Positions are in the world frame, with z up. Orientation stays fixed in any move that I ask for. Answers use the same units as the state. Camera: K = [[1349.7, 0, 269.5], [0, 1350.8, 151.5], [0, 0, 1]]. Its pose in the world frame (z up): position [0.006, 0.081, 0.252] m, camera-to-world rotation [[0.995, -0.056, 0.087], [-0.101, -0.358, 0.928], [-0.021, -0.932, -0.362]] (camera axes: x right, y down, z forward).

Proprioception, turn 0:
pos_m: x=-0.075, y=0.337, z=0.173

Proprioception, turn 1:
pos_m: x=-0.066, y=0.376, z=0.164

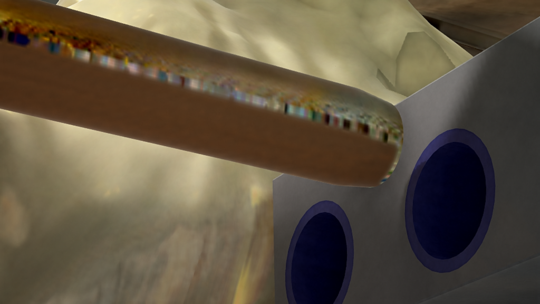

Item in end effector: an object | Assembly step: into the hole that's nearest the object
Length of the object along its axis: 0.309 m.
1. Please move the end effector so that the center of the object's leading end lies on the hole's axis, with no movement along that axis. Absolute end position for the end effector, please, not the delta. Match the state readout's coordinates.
x=-0.063, y=0.360, z=0.157
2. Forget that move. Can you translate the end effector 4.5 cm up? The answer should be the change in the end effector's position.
x=0.000, y=0.000, z=0.045
